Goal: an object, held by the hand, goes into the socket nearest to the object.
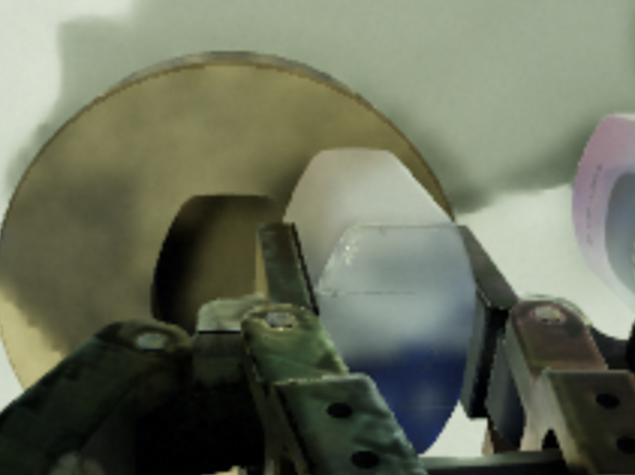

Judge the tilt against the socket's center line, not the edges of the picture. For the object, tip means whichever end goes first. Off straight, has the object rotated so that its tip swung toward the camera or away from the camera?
Toward the camera

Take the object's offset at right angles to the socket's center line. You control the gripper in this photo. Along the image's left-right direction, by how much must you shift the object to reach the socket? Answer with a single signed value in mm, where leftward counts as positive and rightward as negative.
+26.7 mm

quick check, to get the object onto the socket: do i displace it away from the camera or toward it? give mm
away from the camera, 8.2 mm

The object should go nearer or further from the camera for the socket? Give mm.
Further, 8.2 mm.

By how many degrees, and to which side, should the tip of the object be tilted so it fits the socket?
2.0° to the right

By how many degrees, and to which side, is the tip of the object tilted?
2.0° to the left
